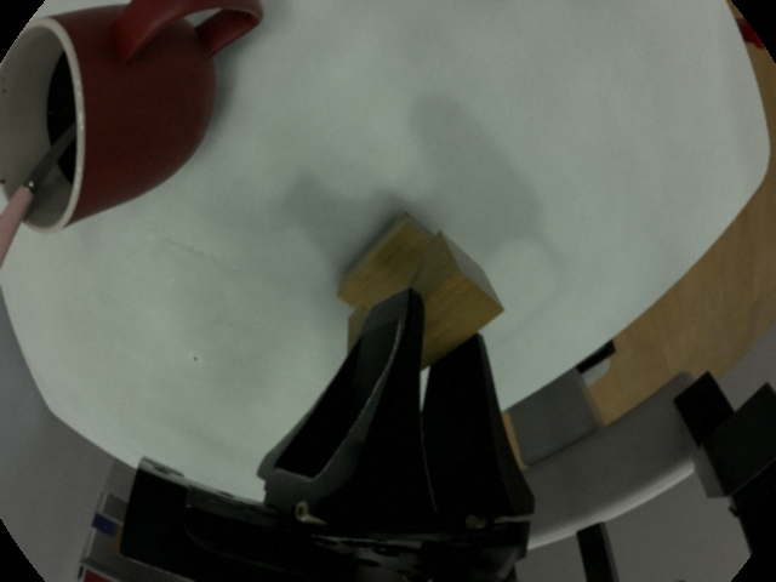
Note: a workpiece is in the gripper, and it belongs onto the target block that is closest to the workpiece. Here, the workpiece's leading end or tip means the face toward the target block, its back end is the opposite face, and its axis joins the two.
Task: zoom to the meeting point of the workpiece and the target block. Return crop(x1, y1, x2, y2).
crop(280, 110, 580, 410)
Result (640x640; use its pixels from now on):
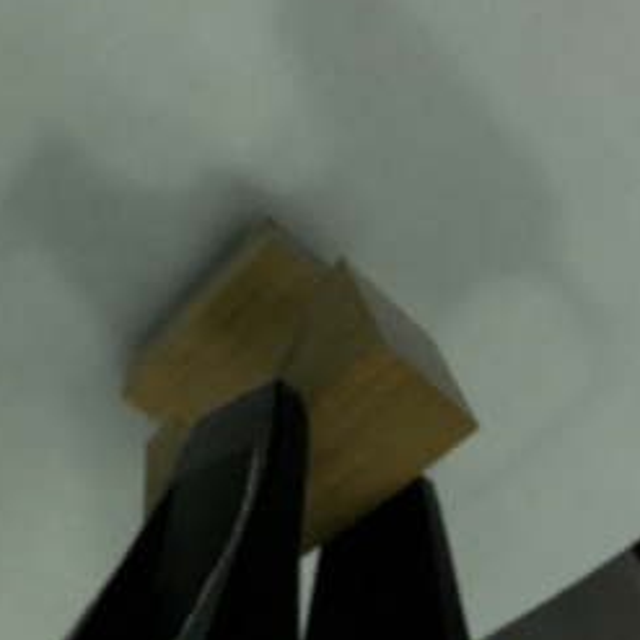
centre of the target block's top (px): [233, 355]
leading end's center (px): [286, 392]
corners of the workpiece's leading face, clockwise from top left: [143, 442], [341, 255], [434, 339], [242, 497]
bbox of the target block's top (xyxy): [117, 236, 360, 452]
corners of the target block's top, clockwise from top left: [272, 236], [360, 309], [202, 452], [117, 398]
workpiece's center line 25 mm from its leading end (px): [305, 479]
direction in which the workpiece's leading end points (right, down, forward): [-0.08, -0.61, 0.79]
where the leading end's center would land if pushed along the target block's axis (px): [277, 330]
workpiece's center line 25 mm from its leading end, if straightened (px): [296, 476]
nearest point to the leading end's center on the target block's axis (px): [235, 419]
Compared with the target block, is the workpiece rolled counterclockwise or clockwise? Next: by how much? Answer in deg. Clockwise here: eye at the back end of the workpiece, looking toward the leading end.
clockwise, 1°
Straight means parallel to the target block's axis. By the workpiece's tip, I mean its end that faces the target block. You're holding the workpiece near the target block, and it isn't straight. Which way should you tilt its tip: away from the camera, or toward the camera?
away
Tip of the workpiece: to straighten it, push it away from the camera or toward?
Away
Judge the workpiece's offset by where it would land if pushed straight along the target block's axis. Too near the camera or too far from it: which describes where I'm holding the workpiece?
Too near the camera.
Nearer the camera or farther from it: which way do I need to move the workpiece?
Farther from it.
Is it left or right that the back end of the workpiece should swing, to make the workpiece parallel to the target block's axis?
left
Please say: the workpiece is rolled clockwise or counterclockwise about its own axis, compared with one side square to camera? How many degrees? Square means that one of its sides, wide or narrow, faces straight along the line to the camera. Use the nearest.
counterclockwise, 35°
